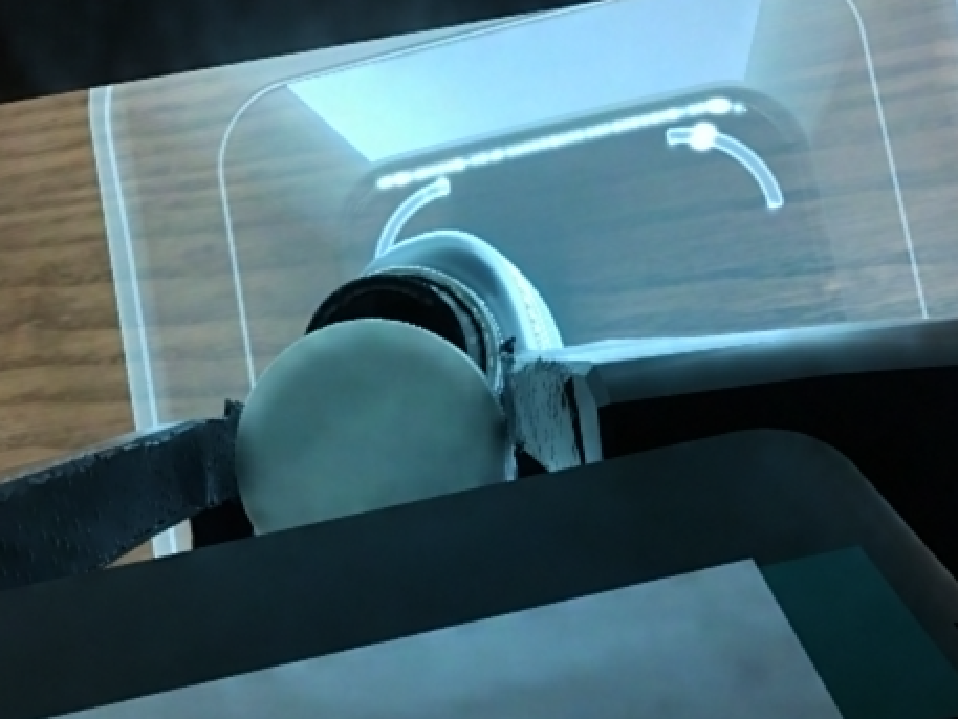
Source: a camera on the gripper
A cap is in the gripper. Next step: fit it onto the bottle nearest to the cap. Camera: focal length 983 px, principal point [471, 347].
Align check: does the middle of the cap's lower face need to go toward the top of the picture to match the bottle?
Yes

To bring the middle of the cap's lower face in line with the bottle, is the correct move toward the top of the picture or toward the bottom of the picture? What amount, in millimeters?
11.3 mm up

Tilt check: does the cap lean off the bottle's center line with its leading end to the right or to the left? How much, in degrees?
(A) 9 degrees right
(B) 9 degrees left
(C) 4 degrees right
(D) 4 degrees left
B

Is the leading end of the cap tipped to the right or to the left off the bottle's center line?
Left

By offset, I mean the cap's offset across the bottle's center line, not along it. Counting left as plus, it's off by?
-5.9 mm

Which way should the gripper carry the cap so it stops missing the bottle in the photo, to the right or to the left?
It should carry it to the left.
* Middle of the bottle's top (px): [381, 359]
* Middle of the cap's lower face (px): [385, 449]
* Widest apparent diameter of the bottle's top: 174 px
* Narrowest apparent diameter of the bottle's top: 166 px
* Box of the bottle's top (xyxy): [299, 273, 466, 446]
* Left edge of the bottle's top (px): [298, 360]
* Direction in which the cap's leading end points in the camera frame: [0.03, 0.06, 1.00]
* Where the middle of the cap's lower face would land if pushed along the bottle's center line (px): [422, 440]
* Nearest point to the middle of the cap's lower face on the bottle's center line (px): [338, 355]
